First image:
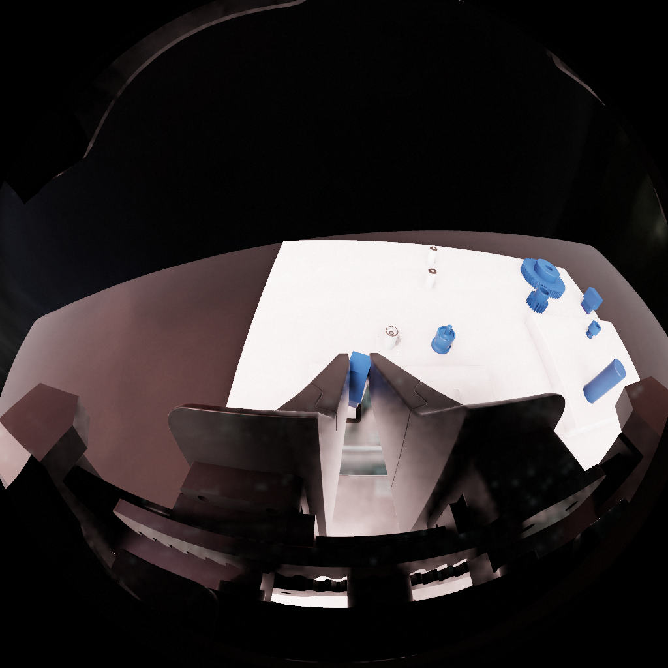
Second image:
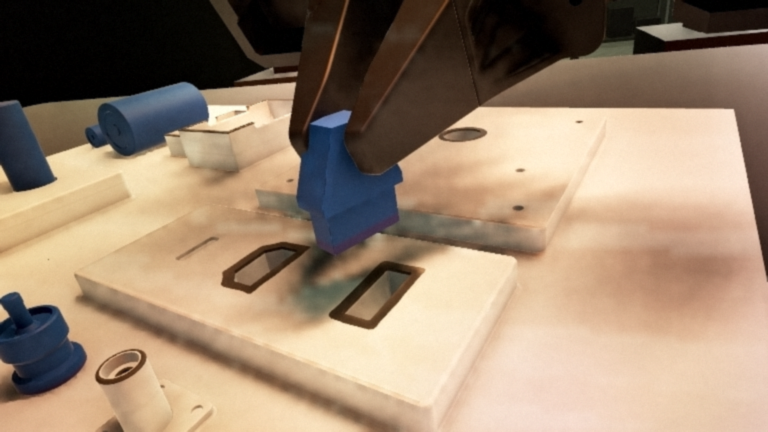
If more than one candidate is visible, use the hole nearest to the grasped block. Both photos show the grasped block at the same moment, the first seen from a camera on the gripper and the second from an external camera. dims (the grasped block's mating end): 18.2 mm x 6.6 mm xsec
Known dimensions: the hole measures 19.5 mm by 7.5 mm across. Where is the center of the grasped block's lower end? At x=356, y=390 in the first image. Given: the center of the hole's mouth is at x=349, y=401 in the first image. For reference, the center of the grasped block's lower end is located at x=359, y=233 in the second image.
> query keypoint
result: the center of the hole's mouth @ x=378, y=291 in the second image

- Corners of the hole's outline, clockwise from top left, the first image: x=343, y=386, x=356, y=386, x=356, y=418, x=342, y=418
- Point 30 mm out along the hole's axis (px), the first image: x=351, y=375
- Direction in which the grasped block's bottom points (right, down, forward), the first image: [0.02, 0.64, 0.77]
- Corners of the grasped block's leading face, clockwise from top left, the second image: x=317, y=246, x=380, y=213, x=399, y=220, x=335, y=256
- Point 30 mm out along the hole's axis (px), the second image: x=359, y=169
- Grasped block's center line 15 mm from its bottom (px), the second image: x=347, y=169
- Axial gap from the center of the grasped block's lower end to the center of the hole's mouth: 14.7 mm
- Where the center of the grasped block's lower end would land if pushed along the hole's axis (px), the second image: x=369, y=288
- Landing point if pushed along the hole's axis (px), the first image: x=354, y=402
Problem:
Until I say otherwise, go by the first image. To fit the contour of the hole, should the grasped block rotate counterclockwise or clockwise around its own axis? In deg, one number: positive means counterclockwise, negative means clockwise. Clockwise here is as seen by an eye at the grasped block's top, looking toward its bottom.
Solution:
17
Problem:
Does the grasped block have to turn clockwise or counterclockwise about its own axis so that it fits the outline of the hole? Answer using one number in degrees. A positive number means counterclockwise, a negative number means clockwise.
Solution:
17
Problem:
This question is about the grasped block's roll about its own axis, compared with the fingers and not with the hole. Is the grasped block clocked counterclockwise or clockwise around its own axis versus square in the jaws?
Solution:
Clockwise
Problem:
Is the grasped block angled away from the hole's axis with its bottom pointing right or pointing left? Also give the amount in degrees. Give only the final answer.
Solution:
0 degrees
